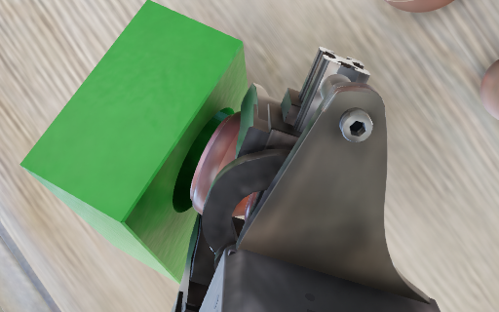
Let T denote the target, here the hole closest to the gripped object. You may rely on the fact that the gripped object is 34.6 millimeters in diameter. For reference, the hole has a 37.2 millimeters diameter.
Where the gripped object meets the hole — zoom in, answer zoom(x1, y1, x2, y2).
zoom(70, 40, 300, 270)
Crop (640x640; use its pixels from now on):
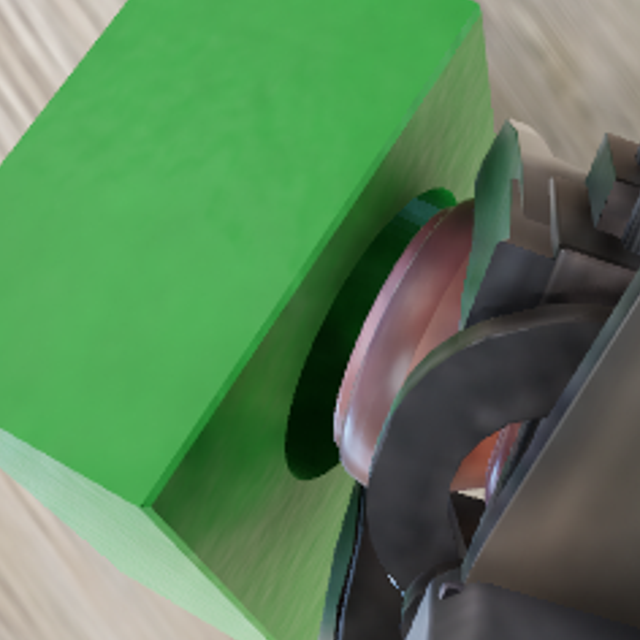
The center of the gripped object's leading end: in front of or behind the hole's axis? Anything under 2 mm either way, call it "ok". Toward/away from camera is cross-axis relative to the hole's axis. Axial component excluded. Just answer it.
In front
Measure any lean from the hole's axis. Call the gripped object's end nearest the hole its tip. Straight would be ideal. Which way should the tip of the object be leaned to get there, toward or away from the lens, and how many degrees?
Away from the lens, 4.5°
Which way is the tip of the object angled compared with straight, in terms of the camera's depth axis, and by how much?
Toward the camera, 4.5°
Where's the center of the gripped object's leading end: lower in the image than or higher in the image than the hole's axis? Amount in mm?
Higher, 1.9 mm
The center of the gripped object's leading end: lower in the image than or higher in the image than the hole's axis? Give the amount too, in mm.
Higher, 1.9 mm
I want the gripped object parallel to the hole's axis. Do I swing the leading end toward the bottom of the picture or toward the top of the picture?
Up
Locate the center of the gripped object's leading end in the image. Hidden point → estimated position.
[396, 327]
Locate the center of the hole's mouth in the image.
[377, 335]
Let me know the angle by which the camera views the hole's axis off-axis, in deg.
72.3 degrees
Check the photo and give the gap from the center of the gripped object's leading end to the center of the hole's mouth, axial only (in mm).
3.2 mm
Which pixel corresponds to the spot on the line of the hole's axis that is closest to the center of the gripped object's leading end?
[400, 348]
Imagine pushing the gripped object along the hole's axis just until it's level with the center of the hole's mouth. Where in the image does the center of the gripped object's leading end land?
[372, 314]
